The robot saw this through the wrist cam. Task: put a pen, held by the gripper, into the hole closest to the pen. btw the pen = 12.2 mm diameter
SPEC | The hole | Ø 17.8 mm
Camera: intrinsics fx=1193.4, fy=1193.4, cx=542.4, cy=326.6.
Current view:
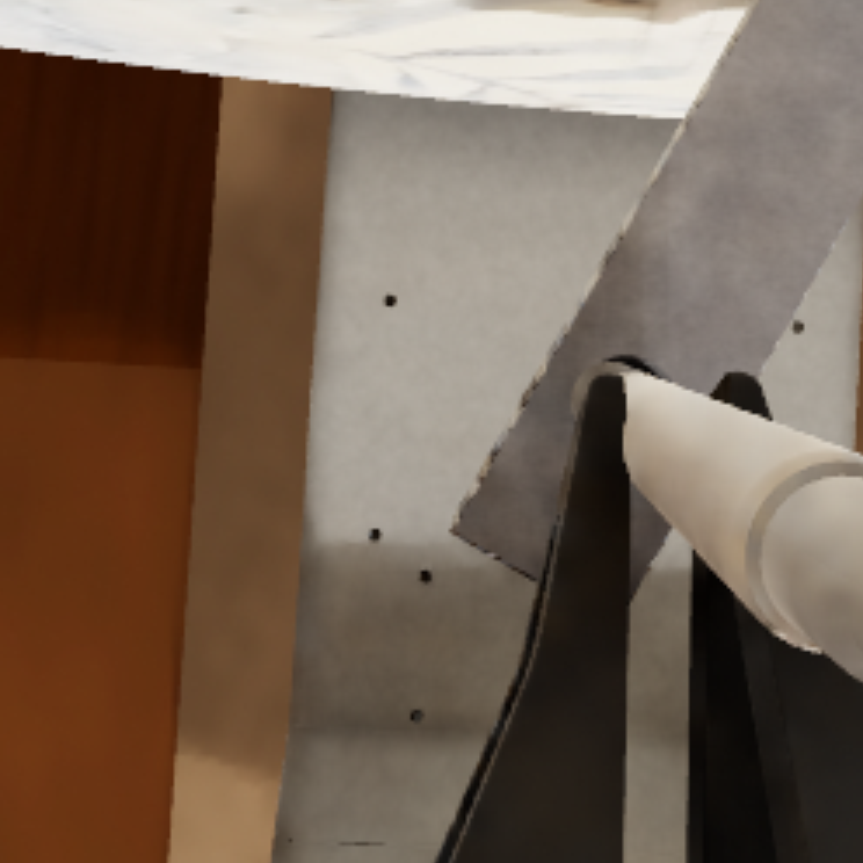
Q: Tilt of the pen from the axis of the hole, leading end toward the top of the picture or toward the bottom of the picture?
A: up
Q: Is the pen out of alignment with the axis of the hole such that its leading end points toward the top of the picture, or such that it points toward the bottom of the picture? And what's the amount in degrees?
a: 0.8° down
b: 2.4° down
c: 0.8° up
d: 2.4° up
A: d
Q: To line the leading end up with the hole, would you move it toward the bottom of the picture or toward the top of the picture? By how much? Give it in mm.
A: down, 2 mm
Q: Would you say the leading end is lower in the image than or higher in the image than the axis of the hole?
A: higher
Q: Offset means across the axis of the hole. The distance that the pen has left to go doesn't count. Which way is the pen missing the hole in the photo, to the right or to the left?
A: It's missing it to the left.
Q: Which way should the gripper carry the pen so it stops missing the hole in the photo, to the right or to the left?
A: It should carry it to the right.
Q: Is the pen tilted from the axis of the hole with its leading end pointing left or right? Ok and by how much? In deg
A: left, 1.1°
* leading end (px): [608, 400]
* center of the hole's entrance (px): [626, 409]
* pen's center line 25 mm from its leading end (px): [628, 414]
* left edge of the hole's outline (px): [572, 409]
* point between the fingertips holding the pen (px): [665, 387]
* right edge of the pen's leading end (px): [646, 400]
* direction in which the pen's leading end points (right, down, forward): [-0.06, -0.02, 1.00]
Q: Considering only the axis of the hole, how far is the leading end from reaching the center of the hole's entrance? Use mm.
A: Can't tell exactly when looking along the axis: probably 4 to 25 mm. A side view would settle it.
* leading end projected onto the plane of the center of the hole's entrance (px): [602, 398]
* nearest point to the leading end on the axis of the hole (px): [633, 412]
